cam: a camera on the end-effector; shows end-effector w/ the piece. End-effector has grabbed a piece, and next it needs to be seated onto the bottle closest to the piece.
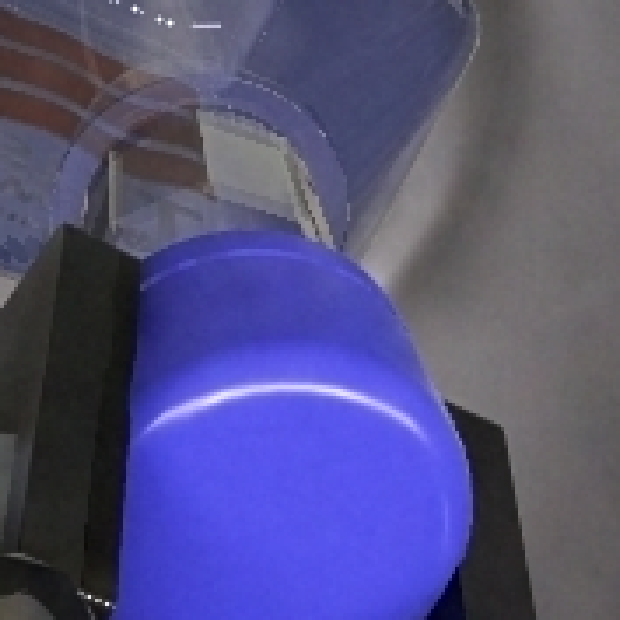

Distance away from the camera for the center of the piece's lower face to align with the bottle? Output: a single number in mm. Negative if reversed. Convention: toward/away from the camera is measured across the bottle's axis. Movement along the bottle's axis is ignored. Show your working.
Leading end at x=237, y=394, bottle at x=213, y=308
Gap along the axis ≈ 11.8 mm
Pushed straight on, it lands at x=227, y=332
Its miss has a component of 25.4 px farther from the camera
Scale that way ≈ 9.46 px/mm
Offset = 25.4 / 9.46 = 2.7 mm
So: -2.7
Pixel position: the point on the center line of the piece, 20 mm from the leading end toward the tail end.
x=276, y=525
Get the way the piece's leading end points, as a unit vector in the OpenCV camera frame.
[-0.11, -0.32, 0.94]
